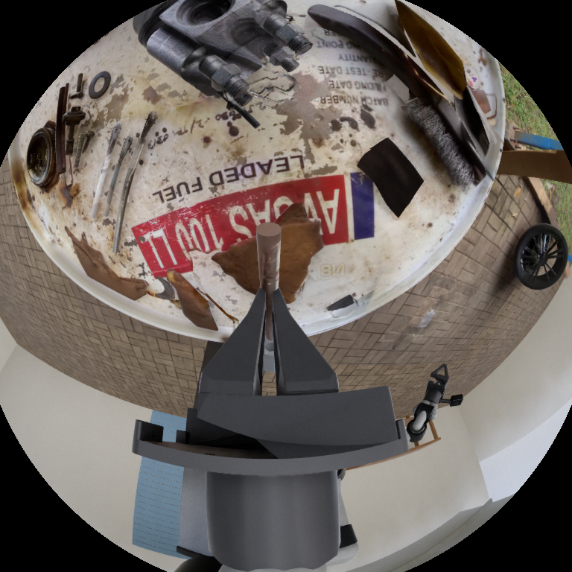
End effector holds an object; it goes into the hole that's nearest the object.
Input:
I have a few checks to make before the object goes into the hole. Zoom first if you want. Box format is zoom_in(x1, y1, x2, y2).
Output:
zoom_in(220, 270, 320, 370)
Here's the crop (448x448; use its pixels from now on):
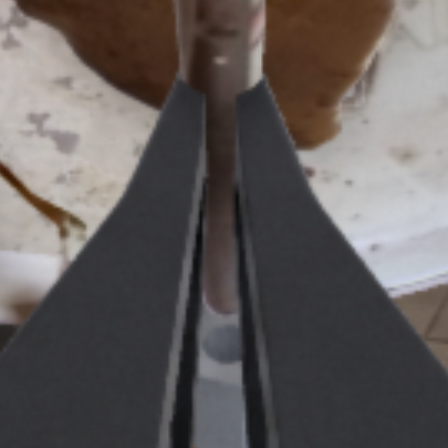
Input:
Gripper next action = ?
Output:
Tilt the object's back end 14° to the far side, pivoting on its leading end. Then slide it straight in.
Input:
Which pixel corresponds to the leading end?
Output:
[225, 298]
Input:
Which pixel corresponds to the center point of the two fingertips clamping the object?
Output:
[221, 87]
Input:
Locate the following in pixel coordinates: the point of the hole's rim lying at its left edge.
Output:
[202, 344]
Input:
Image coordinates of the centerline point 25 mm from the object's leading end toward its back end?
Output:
[223, 231]
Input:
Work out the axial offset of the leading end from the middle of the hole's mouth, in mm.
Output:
13.9 mm
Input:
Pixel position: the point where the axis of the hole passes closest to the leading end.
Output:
[226, 299]
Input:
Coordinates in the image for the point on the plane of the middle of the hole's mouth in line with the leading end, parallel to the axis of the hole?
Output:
[227, 342]
